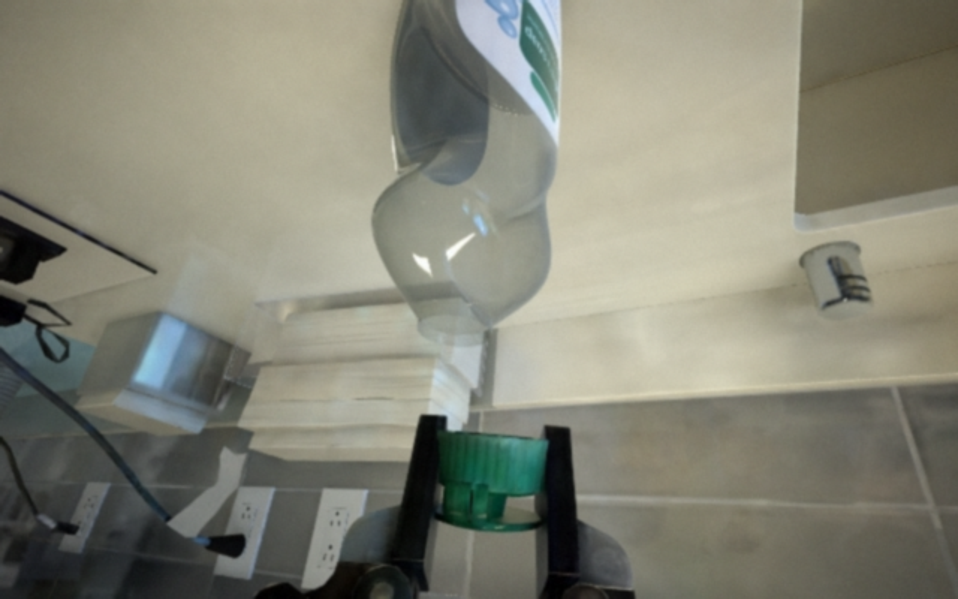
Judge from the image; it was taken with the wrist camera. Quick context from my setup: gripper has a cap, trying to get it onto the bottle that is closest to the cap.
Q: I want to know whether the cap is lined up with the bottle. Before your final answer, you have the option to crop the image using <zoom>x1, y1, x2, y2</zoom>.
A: <zoom>280, 200, 670, 590</zoom>
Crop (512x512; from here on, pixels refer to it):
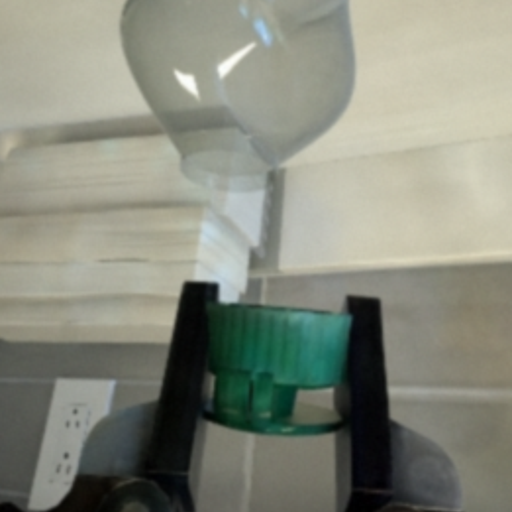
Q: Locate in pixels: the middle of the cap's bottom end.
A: x=278, y=307
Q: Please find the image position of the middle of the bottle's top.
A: x=230, y=156
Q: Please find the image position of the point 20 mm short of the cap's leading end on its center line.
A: x=270, y=414
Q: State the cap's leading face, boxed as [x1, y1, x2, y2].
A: [205, 301, 352, 314]
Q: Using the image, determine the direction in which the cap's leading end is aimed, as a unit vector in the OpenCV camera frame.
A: [0.09, -0.96, 0.25]
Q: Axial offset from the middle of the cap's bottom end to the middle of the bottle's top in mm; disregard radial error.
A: 36.1 mm
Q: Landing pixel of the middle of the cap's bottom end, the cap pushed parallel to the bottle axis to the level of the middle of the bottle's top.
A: x=290, y=147
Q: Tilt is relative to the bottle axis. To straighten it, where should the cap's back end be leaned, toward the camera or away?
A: It should be leaned toward the camera.
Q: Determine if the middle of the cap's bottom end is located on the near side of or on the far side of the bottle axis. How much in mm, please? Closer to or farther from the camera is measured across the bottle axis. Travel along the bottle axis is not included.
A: near side, 7.7 mm
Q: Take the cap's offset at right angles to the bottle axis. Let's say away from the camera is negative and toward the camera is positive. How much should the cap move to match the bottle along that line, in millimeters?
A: -7.7 mm
